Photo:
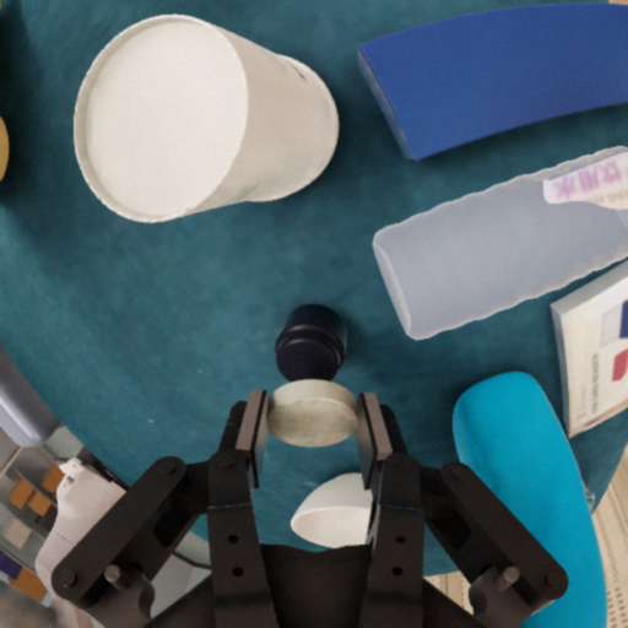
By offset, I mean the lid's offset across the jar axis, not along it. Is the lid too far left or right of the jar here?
right
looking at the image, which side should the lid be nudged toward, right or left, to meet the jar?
left
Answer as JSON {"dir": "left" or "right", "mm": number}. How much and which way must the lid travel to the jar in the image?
{"dir": "left", "mm": 7.2}
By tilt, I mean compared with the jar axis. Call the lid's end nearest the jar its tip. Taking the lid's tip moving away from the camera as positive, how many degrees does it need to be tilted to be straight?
6°
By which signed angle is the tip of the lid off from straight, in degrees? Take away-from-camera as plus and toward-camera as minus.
-6°
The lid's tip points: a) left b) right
a
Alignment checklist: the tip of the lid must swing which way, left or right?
right
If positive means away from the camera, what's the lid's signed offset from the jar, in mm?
-4.5 mm
